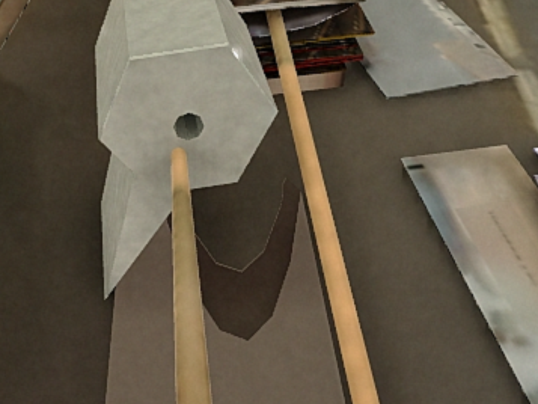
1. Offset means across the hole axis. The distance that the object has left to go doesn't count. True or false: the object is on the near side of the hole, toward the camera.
False
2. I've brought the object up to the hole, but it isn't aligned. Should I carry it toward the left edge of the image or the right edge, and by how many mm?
The right edge, 3.0 mm
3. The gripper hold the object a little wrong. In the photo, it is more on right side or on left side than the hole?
Left side
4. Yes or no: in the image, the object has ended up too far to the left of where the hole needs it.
Yes
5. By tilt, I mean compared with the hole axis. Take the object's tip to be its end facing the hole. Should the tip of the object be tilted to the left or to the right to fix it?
The tip should be tilted to the left.
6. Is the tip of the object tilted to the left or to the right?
The tip is tilted to the right.
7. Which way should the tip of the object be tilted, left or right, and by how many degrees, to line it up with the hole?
Left, 4 degrees
